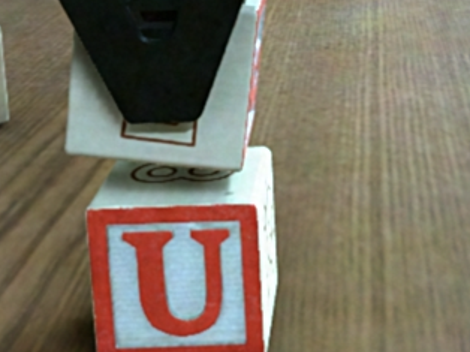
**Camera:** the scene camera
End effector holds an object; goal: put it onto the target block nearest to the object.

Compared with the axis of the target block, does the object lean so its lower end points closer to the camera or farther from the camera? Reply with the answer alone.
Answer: Farther

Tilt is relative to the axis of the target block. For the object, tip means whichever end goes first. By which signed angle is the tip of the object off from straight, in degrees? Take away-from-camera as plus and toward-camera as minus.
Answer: +1.8°

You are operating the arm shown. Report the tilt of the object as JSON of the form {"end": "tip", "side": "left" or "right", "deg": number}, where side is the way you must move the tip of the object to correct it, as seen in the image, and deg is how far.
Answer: {"end": "tip", "side": "right", "deg": 8.5}

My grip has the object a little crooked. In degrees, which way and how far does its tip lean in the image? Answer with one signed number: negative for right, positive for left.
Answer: 8.5°

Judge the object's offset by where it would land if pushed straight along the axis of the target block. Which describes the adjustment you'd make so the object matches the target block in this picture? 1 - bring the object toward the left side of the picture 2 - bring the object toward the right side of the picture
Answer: 2

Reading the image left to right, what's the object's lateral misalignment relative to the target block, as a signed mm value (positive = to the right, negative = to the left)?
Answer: -2.9 mm

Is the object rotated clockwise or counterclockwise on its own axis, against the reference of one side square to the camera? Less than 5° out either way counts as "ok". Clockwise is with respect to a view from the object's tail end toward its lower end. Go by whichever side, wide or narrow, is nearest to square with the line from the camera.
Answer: Clockwise

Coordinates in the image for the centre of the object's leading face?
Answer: (165, 138)

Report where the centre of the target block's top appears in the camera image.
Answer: (183, 174)

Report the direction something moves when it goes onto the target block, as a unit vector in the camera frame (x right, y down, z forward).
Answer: [0.02, 0.98, 0.21]

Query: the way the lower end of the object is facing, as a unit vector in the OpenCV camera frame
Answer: [-0.13, 0.97, 0.21]

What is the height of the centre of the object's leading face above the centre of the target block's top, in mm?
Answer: 7.2

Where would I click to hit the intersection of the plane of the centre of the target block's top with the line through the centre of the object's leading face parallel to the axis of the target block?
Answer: (168, 175)

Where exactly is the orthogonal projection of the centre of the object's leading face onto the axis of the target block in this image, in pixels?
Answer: (181, 137)

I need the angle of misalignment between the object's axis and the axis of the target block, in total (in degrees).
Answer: 8.6
